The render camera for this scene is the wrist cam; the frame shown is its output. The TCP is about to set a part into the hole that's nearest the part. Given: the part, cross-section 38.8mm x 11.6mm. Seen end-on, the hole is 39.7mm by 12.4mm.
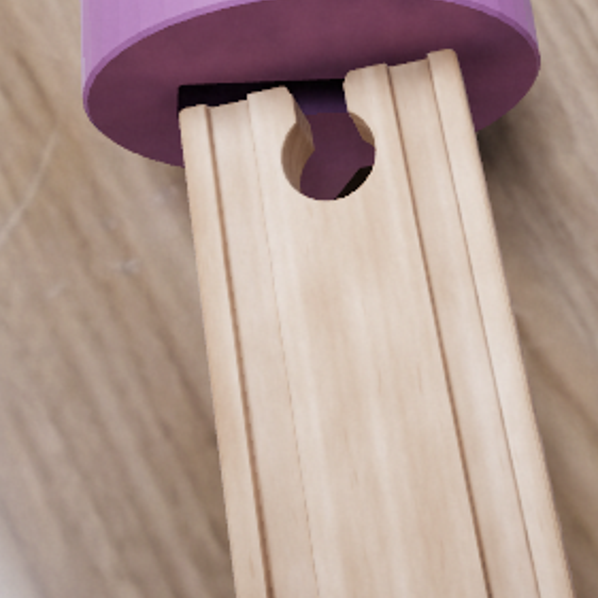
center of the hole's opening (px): x=318, y=97
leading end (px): x=323, y=92
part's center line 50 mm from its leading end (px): x=384, y=450
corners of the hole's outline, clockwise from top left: x=177, y=84, x=460, y=74, x=444, y=108, x=177, y=120
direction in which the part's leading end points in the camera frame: [-0.21, -0.89, 0.40]
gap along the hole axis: 1.6 mm
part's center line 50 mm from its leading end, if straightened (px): x=360, y=456
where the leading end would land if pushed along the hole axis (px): x=322, y=82
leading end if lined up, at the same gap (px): x=319, y=107

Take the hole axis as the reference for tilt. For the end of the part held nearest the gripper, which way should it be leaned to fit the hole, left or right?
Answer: left

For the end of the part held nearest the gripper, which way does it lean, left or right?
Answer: right

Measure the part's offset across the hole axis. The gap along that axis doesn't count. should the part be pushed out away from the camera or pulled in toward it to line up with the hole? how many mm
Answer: pushed out away from the camera, 5.2 mm

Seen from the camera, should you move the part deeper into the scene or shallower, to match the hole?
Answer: Deeper

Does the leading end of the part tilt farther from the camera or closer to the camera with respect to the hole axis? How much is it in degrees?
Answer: farther, 1°

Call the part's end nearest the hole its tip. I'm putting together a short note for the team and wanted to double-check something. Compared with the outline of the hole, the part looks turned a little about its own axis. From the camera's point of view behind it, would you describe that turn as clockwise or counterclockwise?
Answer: Counterclockwise

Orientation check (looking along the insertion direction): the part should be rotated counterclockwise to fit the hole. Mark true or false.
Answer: False

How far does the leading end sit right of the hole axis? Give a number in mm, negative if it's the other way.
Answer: 0.8

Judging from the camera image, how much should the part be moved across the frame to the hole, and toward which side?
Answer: 0.8 mm toward the left
